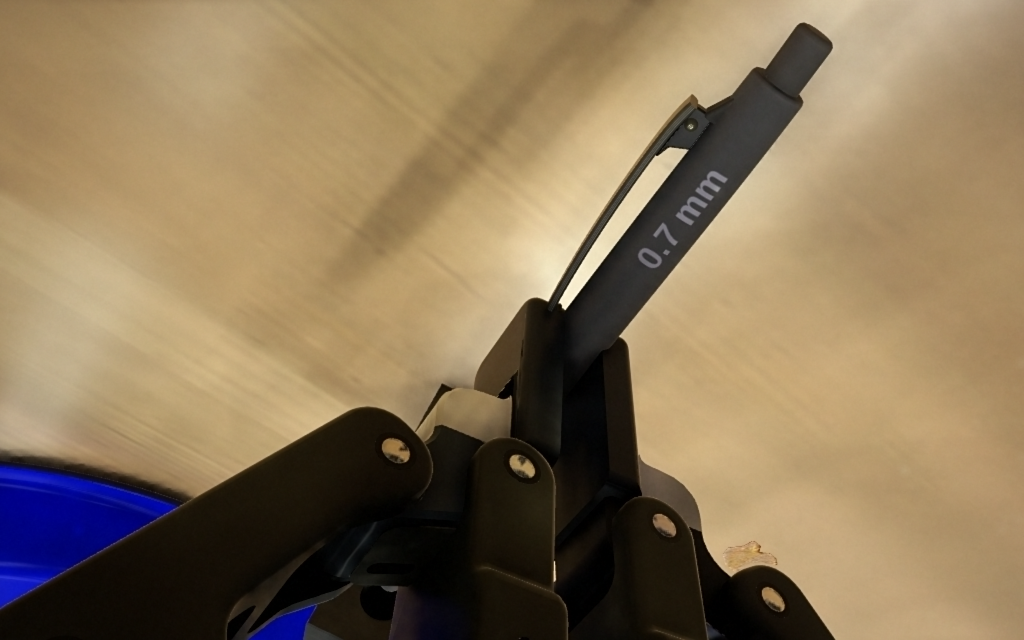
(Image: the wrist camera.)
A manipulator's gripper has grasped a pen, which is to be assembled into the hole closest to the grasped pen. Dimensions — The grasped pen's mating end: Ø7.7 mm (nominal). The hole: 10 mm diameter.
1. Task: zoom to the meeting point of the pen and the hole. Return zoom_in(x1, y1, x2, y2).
zoom_in(340, 540, 440, 640)
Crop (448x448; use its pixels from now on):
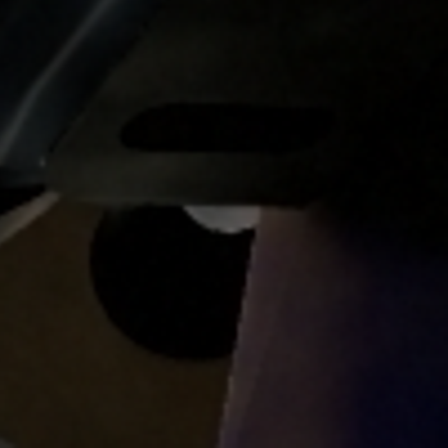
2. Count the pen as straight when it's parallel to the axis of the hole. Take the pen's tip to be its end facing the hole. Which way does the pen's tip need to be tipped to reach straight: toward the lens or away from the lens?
Away from the lens, by 15°.
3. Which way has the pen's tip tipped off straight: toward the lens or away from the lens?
Toward the lens, by 15°.
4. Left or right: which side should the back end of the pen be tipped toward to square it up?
Left
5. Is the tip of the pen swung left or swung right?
It's swung left.
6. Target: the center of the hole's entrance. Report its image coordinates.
(193, 261)
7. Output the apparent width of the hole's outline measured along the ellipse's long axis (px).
207 px
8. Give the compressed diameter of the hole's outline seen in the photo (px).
193 px
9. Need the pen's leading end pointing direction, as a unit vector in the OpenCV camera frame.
[-0.50, 0.71, 0.50]
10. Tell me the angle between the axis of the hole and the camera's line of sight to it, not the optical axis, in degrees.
26 degrees
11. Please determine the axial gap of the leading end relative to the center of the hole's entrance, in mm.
6.8 mm
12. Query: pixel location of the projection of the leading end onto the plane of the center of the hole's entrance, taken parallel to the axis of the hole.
(195, 263)
